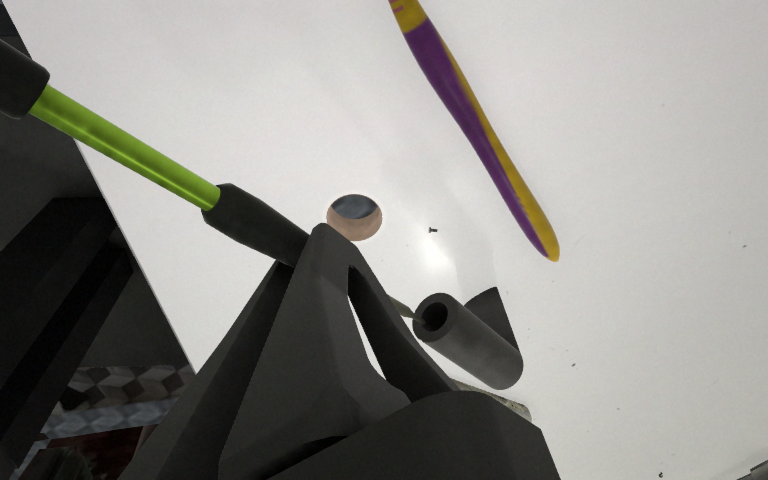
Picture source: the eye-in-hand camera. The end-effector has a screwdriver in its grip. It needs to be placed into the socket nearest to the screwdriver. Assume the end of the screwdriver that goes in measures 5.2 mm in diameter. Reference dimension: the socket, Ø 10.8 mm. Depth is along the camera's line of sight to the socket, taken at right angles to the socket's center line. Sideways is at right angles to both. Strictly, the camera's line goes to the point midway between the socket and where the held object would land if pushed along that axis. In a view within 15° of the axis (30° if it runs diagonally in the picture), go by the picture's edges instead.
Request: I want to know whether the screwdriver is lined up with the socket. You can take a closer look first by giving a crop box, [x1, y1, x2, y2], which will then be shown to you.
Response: [380, 260, 480, 360]
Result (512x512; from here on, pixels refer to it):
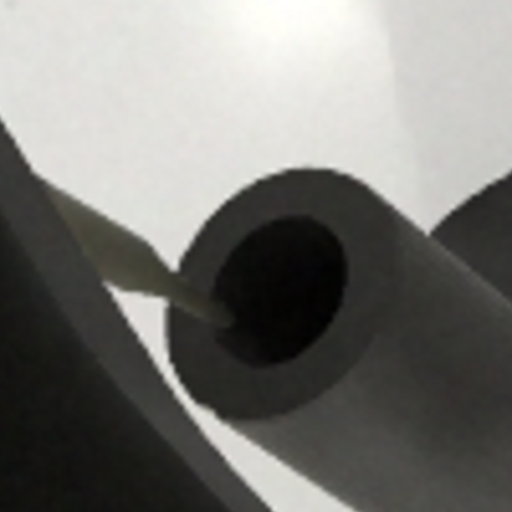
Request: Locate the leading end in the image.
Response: (232, 323)
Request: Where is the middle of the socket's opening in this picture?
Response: (277, 290)
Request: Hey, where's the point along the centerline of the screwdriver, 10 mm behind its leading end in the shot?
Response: (148, 274)
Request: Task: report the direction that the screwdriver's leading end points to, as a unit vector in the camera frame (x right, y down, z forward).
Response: [0.59, 0.42, 0.69]
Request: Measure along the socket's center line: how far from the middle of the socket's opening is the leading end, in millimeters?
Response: 1.8 mm
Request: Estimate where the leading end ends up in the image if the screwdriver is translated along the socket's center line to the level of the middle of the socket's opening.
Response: (247, 334)
